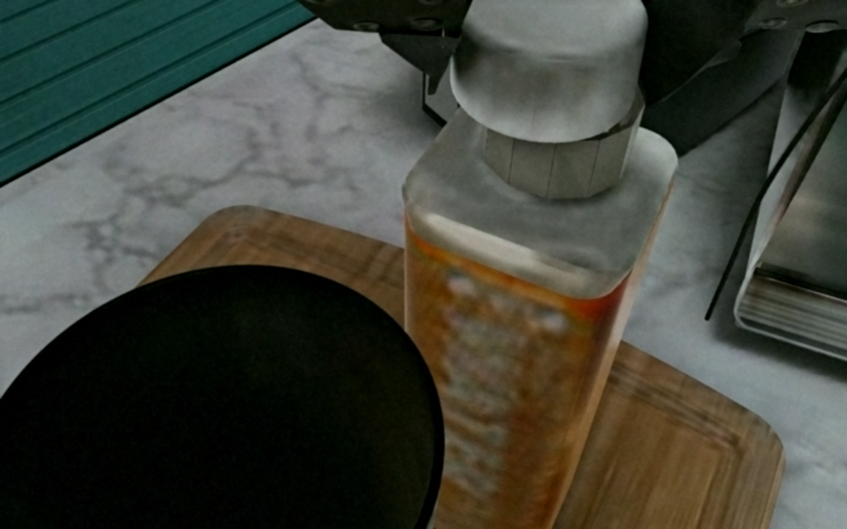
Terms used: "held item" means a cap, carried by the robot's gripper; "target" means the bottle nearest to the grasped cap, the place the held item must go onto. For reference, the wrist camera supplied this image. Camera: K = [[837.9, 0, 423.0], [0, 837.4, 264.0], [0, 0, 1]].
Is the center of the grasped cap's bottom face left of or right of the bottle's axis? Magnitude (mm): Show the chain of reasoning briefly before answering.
Lower end at (541, 86), bottle at (564, 91)
Gap along the axis ≈ 1.9 mm
Pushed straight on, it lands at (540, 93)
Its miss has a component of 23.6 px left
Scale that way ≈ 4.33 px/mm
Offset = 23.6 / 4.33 = 5.5 mm
Answer: Left, 5.5 mm

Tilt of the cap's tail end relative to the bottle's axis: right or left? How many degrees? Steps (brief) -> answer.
Lower end at (541, 86)
20 mm back along its center line: (552, 8)
If it were straight, that would be at (553, 8)
The difference has a component of 0.4 px left
At about 4.72 px/mm, that's 0.4 / 4.72 = 0.1 mm
Its tail end leans asin(0.1 / 20) = 0° that way
Answer: 0°

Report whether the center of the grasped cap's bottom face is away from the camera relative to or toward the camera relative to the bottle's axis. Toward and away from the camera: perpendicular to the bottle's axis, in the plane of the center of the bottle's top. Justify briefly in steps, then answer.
Lower end at (541, 86), bottle at (564, 91)
Gap along the axis ≈ 1.9 mm
Pushed straight on, it lands at (540, 93)
Its miss has a component of 5.1 px toward the camera
Scale that way ≈ 2.53 px/mm
Offset = 5.1 / 2.53 = 2.0 mm
Answer: Toward

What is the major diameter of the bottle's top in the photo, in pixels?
159 px

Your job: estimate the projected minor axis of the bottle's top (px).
92 px

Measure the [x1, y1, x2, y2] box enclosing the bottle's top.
[486, 48, 644, 141]

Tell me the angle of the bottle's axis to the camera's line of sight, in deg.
55°

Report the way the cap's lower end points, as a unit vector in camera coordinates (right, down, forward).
[-0.02, 0.67, 0.74]
